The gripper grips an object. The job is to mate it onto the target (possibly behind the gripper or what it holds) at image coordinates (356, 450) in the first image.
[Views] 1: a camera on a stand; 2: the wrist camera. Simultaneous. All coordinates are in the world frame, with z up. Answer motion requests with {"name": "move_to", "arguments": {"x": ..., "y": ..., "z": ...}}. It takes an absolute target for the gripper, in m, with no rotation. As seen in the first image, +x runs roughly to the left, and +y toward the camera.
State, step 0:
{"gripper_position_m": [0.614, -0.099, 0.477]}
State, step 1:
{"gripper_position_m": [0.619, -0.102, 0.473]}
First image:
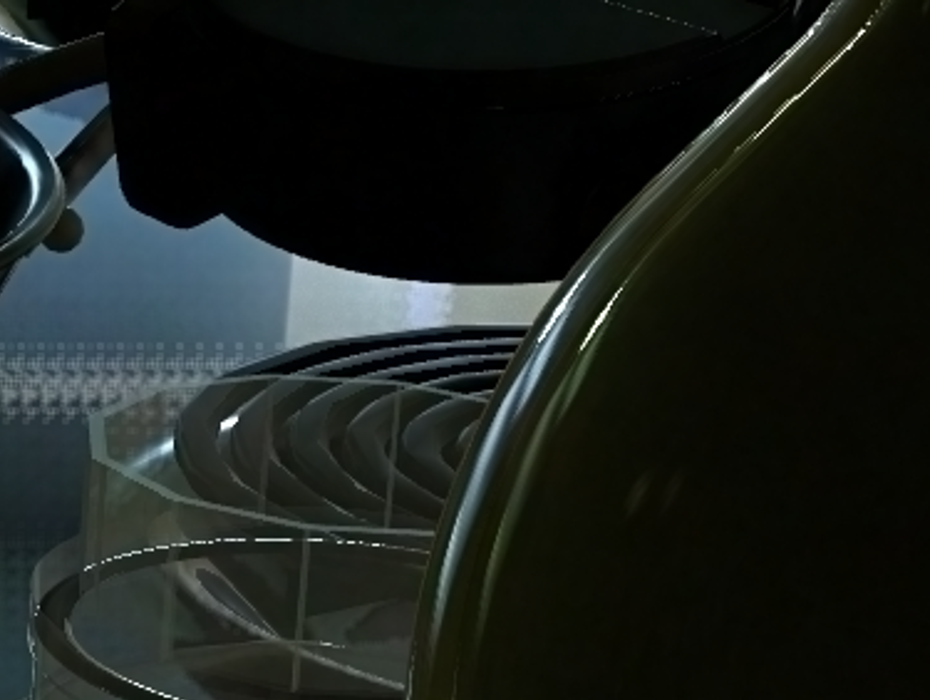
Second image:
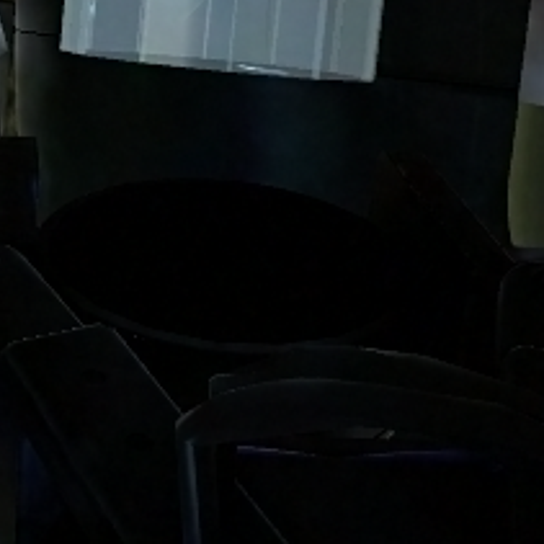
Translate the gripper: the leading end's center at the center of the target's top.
{"name": "move_to", "arguments": {"x": 0.629, "y": -0.092, "z": 0.446}}
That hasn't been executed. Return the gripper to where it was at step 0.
{"name": "move_to", "arguments": {"x": 0.614, "y": -0.099, "z": 0.477}}
